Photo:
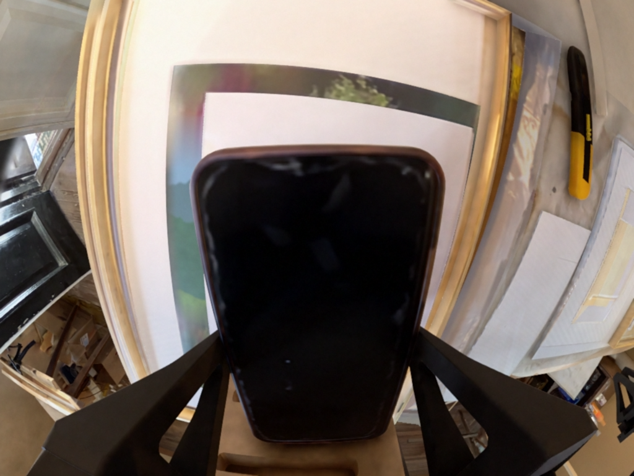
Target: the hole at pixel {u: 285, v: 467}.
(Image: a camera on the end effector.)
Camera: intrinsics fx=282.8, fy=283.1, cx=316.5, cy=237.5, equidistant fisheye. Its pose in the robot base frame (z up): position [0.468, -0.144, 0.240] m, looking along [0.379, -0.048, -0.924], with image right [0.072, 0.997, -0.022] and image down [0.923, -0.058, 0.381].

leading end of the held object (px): (320, 438)
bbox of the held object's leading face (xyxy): [266, 429, 374, 444]
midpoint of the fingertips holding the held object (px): (320, 341)
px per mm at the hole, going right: 1.9
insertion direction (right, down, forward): [0.02, 0.92, 0.38]
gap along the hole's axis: 0.8 mm
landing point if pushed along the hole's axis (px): (320, 438)
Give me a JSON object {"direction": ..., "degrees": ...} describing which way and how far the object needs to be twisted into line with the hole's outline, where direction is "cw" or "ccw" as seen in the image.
{"direction": "cw", "degrees": 2.0}
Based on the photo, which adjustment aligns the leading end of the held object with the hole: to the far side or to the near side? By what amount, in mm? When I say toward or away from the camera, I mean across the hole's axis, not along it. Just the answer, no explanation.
near side, 16.3 mm
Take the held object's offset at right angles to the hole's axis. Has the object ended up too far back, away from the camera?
Yes
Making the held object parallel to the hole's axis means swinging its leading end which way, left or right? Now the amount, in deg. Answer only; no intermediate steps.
right, 0.7 degrees
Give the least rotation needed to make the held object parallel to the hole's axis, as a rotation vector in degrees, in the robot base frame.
[0, -1, 1]
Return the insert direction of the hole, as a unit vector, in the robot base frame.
[1.00, -0.05, 0.00]
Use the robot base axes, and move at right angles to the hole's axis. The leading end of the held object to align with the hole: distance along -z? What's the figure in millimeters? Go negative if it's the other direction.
-20.0
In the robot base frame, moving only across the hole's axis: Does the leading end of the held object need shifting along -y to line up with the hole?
yes
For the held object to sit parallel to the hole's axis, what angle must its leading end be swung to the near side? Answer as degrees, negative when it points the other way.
+0.9
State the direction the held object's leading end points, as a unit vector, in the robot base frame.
[1.00, -0.06, -0.01]
